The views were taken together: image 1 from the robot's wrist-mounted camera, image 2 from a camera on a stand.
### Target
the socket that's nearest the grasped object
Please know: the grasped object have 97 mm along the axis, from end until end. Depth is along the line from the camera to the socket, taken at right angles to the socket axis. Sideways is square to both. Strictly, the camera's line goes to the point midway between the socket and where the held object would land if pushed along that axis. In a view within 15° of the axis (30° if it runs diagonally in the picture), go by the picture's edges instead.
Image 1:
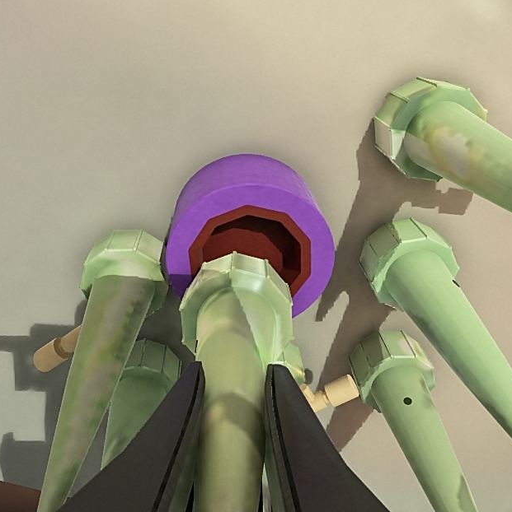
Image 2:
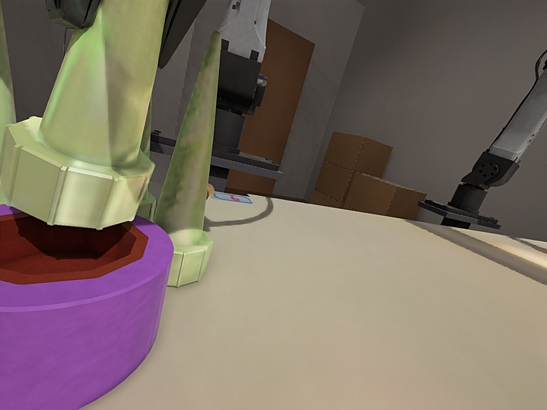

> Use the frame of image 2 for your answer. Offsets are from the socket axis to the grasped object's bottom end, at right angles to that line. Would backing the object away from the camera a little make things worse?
Yes
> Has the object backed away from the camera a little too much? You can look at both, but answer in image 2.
Yes
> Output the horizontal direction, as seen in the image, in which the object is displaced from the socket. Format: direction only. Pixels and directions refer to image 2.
right
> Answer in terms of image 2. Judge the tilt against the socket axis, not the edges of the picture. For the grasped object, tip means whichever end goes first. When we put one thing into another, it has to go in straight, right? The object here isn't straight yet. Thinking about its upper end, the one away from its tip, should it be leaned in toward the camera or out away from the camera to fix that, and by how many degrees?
Out away from the camera, 12 degrees.
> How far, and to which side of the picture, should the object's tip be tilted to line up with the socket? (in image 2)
7° to the right
